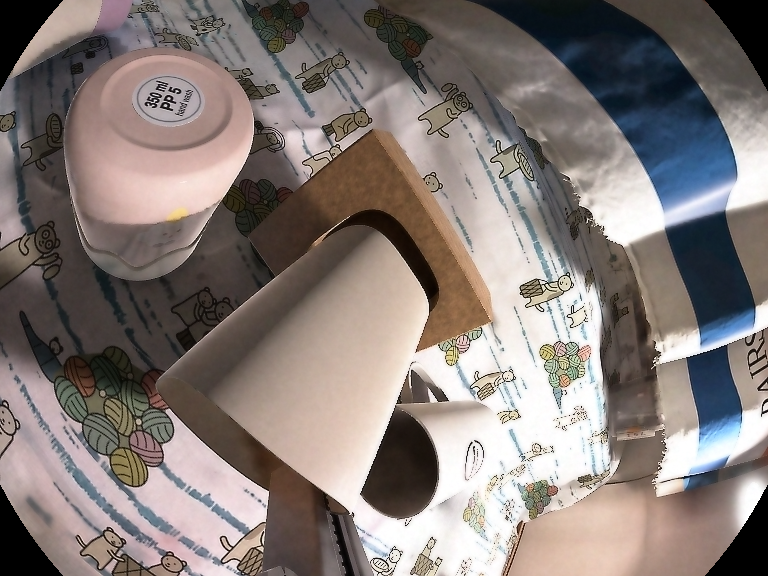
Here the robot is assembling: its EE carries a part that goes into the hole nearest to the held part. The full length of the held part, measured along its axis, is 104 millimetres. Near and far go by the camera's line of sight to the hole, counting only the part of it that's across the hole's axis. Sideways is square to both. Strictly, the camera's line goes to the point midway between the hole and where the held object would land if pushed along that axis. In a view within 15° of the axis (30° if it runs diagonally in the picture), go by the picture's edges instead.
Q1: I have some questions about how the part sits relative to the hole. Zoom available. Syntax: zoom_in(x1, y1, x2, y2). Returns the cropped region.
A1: zoom_in(200, 110, 590, 500)
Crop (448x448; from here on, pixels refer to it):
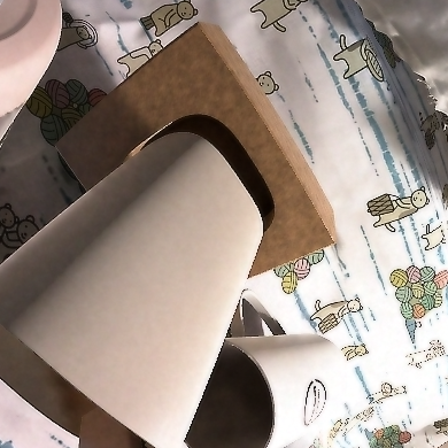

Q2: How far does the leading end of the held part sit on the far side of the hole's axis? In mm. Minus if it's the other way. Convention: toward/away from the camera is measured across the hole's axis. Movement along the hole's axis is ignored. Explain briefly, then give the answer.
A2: Leading end at [185, 205], hole at [192, 195]
Gap along the axis ≈ 5.1 mm
Pushed straight in, it lands at [188, 201]
Its miss has a component of 6.9 px to the far side
Scale that way ≈ 1.78 px/mm
Offset = 6.9 / 1.78 = 3.9 mm
=> 3.9

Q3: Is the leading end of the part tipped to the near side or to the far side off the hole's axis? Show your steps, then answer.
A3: If it were straight, the part would be seen about 33° from end-on
It's seen about 41° from end-on
Its tail end leans 41 - 33 = 8° to the far side, so its leading end points to the near side
=> near side

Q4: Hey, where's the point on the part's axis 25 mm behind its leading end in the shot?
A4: [161, 237]

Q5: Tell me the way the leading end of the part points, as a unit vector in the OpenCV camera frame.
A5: [0.34, -0.52, 0.79]

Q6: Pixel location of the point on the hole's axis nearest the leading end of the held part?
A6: [189, 200]
